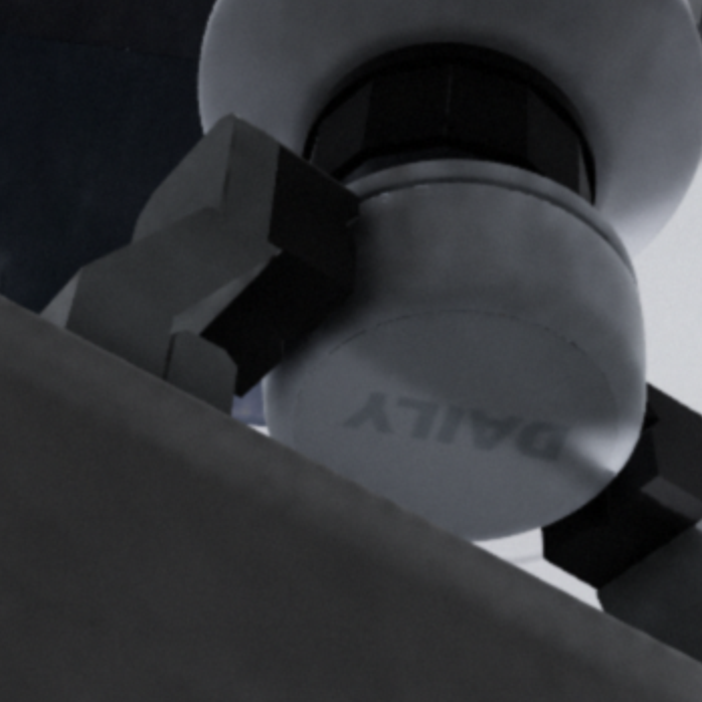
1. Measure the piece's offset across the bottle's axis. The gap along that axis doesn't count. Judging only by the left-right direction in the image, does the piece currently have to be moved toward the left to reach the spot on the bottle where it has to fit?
Yes
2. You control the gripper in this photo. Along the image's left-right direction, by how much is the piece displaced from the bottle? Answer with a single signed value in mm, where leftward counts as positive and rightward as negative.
-1.8 mm
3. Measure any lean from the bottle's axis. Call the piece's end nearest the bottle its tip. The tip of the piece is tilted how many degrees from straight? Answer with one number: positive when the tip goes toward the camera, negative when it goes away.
+2°
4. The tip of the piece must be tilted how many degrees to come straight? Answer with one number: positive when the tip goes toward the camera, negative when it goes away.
-2°
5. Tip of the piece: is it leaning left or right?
Left.
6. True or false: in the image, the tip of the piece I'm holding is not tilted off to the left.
False
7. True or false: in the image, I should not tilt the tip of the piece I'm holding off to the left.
True
